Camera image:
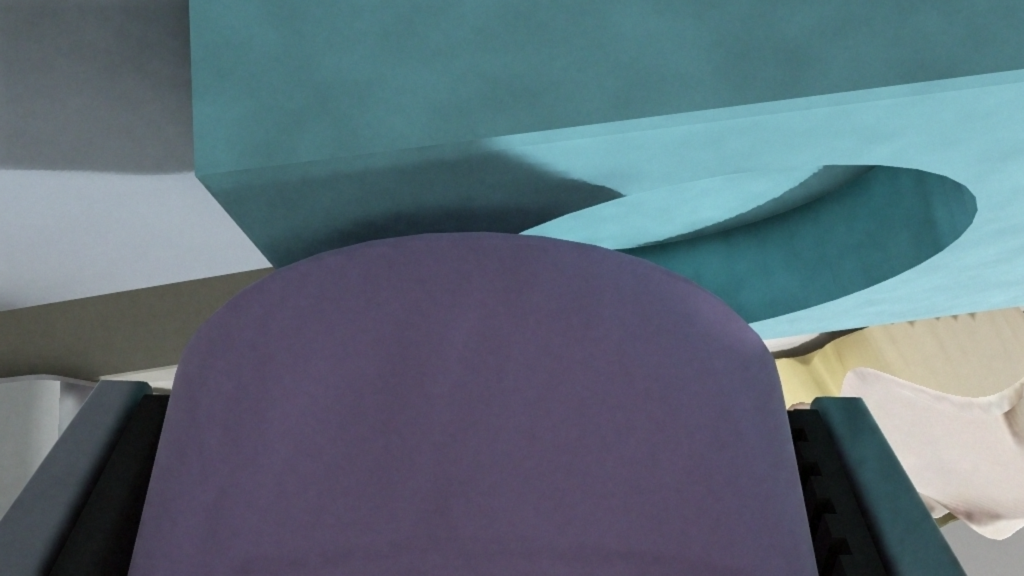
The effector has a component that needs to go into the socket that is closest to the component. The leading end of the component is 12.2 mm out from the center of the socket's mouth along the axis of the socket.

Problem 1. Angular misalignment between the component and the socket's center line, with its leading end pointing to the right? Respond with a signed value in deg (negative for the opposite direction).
5

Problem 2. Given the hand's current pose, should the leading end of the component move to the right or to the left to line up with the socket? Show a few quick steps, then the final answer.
Leading end at (480, 406), socket at (694, 278)
Gap along the axis ≈ 12.2 mm
Pushed straight in, it lands at (466, 286)
Its miss has a component of 226.5 px to the left
Scale that way ≈ 9.58 px/mm
Offset = 226.5 / 9.58 = 23.6 mm
So: Right

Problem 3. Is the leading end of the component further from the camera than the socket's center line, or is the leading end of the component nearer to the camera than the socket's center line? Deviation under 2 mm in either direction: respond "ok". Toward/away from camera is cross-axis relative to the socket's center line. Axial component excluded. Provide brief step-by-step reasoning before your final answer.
Leading end at (480, 406), socket at (694, 278)
Gap along the axis ≈ 12.2 mm
Pushed straight in, it lands at (466, 286)
Its miss has a component of 27.9 px nearer to the camera
Scale that way ≈ 2.72 px/mm
Offset = 27.9 / 2.72 = 10.3 mm
So: Nearer

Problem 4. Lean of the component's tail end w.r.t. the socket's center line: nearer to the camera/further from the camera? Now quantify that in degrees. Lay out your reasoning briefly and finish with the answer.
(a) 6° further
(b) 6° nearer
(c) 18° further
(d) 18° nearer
If it were straight, the component would be seen about 80° from end-on
It's seen about 62° from end-on
Its tail end leans 80 - 62 = 18° nearer to the camera, so its leading end points further from the camera
So: d
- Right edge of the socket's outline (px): (961, 235)
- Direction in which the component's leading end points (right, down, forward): [0.00, -0.82, 0.58]
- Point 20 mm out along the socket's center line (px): (730, 462)
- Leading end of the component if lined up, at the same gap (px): (716, 388)
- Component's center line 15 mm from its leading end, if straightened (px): (500, 567)
